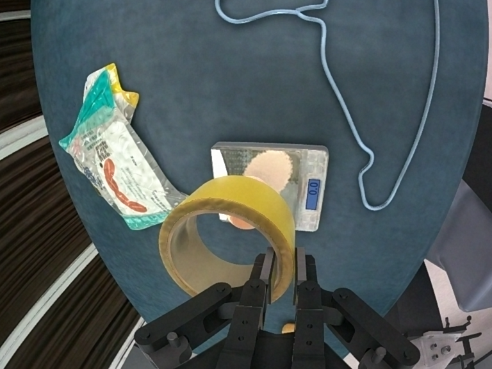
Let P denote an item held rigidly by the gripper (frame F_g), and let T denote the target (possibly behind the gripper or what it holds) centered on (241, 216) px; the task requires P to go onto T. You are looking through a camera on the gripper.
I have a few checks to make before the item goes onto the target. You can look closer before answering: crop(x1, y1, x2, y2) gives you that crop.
crop(150, 150, 320, 320)
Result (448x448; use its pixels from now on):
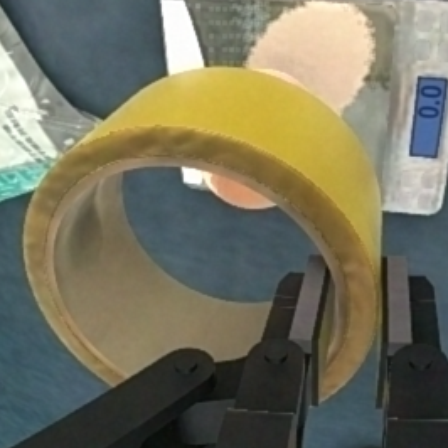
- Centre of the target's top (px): (241, 175)
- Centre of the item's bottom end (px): (231, 209)
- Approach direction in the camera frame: [0.27, -0.49, 0.83]
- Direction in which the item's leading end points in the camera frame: [0.20, -0.31, 0.93]
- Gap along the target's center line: 15.0 mm
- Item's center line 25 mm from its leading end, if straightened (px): (208, 260)
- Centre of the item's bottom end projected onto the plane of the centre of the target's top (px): (243, 182)
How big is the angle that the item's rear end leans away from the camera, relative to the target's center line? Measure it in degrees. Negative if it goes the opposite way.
-13
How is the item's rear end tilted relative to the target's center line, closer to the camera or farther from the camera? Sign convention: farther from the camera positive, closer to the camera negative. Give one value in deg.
-13
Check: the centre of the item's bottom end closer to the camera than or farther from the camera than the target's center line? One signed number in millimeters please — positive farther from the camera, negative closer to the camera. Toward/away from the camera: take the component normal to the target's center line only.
2.6
